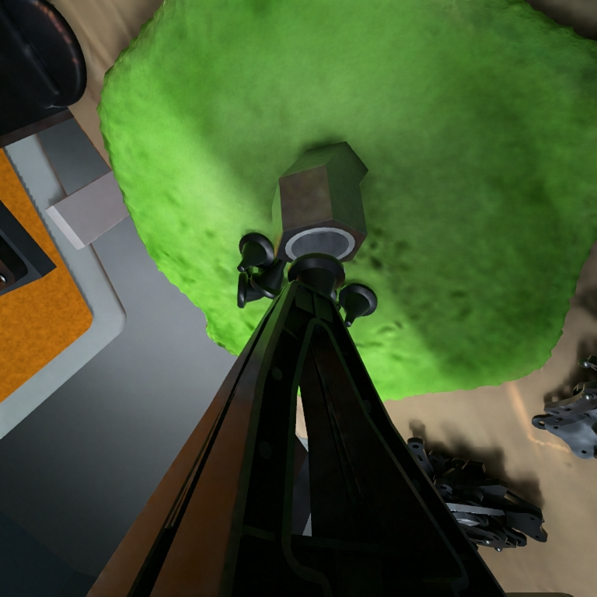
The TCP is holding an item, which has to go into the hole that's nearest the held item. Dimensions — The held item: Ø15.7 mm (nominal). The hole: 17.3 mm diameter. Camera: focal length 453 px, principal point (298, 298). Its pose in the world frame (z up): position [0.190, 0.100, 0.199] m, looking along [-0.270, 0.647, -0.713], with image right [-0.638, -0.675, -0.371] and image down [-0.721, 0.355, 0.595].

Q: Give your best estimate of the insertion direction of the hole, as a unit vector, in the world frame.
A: [0.59, 0.00, -0.81]
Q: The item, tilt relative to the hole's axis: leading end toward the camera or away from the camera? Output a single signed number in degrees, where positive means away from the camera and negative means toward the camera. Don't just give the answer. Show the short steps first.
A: If it were straight, the item would be seen about 62° from end-on
It's seen about 50° from end-on
Its back end leans 62 - 50 = 12° toward the camera, so its leading end points away from the camera
Answer: 12
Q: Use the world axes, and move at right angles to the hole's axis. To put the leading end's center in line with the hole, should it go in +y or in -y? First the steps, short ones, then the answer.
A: Move right ≈ 1.7 mm, along [-0.54, -0.74, -0.39]
Move away from the camera ≈ 6.8 mm, along [-0.60, 0.67, -0.44]
y: 1.7 × -0.74 + 6.8 × 0.67 = 3.3 mm
Answer: +y
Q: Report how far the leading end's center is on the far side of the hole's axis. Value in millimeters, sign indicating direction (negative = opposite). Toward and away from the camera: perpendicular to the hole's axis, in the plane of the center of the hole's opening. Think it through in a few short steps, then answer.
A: Leading end at (316, 269), hole at (320, 247)
Gap along the axis ≈ 11.1 mm
Pushed straight in, it lands at (312, 235)
Its miss has a component of 12.3 px toward the camera
Scale that way ≈ 1.8 px/mm
Offset = 12.3 / 1.8 = 6.8 mm
Answer: -6.8
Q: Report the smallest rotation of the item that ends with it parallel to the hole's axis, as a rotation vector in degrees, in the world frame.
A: [-4, -12, -3]
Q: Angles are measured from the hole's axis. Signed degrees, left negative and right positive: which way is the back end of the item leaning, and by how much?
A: -5°
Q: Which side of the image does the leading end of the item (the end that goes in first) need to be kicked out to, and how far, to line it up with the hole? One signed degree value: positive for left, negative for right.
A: 5°
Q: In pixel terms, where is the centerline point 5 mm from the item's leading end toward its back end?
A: (316, 283)
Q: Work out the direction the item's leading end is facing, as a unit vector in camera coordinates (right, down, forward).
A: [0.03, -0.81, 0.59]
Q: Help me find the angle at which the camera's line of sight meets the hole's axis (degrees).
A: 59 degrees
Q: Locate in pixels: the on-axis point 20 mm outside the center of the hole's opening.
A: (326, 308)
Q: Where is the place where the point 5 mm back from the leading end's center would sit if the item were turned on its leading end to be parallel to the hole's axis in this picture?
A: (318, 285)
